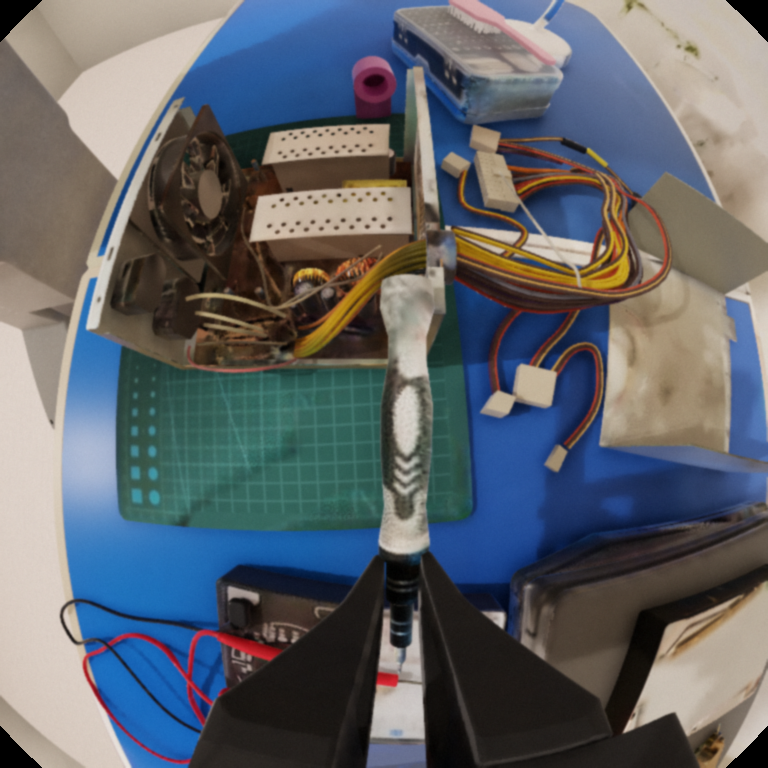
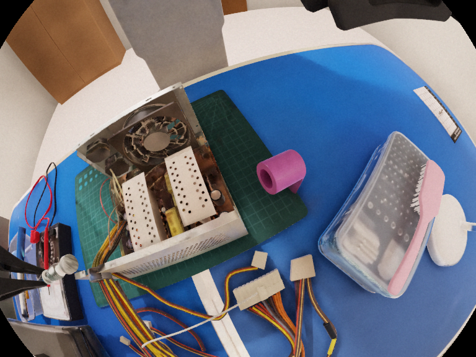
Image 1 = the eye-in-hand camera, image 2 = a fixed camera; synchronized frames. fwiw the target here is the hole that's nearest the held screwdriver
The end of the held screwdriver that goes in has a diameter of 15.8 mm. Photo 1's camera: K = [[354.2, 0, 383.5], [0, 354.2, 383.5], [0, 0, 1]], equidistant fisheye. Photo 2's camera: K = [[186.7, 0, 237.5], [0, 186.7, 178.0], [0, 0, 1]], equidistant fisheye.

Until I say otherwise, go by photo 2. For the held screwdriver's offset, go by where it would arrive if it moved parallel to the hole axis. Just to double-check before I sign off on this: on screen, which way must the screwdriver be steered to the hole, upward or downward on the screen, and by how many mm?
Downward, 4.5 mm
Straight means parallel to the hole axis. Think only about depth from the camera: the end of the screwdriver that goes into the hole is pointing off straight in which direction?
Toward the camera
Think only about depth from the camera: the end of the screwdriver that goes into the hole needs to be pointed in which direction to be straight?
Away from the camera
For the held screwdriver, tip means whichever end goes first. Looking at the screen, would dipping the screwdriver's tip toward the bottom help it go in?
Yes
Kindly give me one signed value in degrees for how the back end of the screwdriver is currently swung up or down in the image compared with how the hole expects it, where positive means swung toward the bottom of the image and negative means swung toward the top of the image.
+2°
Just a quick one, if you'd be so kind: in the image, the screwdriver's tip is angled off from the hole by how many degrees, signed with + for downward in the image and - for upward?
-2°
